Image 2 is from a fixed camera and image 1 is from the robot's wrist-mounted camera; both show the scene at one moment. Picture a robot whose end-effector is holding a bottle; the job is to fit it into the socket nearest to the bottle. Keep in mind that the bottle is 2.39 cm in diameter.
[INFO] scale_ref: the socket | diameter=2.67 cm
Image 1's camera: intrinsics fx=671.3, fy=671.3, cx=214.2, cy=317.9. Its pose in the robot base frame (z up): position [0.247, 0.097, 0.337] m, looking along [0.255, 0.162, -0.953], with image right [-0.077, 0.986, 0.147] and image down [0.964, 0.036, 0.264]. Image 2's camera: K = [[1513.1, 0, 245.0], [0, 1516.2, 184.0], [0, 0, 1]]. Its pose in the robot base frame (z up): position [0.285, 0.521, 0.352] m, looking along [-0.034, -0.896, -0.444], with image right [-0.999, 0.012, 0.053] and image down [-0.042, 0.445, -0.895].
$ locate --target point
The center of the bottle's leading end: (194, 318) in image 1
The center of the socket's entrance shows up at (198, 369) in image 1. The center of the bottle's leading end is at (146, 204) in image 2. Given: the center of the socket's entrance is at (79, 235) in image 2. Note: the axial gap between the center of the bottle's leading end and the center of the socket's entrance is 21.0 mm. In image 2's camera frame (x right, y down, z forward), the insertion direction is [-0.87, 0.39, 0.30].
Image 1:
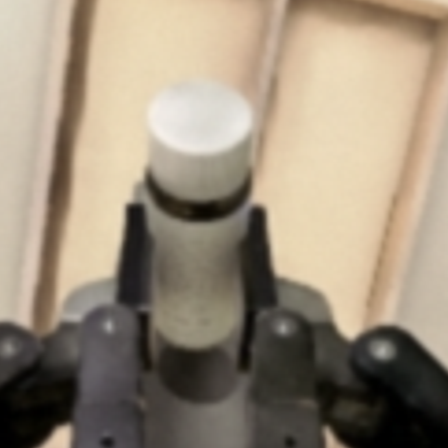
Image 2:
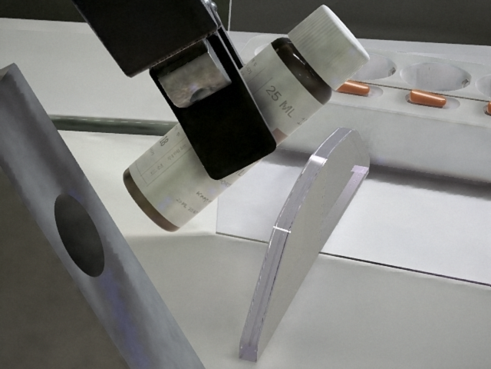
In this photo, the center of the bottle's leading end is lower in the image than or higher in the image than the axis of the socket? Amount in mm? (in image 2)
0.0 mm
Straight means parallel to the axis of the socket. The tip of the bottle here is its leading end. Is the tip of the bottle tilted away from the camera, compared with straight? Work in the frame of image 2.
No
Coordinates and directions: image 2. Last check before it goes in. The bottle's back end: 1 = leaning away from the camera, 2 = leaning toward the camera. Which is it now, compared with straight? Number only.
1
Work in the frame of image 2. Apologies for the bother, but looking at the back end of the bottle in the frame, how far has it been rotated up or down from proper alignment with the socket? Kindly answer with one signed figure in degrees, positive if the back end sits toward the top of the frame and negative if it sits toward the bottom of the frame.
+16°
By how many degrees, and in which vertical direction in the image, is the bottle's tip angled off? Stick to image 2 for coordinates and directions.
16° down
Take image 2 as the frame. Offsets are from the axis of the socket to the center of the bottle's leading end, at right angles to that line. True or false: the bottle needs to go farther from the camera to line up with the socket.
False
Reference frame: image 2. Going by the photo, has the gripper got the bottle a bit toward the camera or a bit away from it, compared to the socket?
A bit away from the camera, 6.2 mm.
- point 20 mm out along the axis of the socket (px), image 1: (213, 328)
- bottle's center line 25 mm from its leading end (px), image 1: (196, 269)
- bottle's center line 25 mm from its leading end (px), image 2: (210, 149)
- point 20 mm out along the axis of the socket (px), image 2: (137, 208)
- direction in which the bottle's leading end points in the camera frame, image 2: [-0.75, 0.64, 0.18]
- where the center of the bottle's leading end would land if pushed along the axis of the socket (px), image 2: (87, 231)
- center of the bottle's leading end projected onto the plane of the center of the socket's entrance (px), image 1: (180, 362)
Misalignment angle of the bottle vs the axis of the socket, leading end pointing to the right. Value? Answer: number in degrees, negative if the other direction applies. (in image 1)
8
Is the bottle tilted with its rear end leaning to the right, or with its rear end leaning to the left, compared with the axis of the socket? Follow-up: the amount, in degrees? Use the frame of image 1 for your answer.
8 degrees left
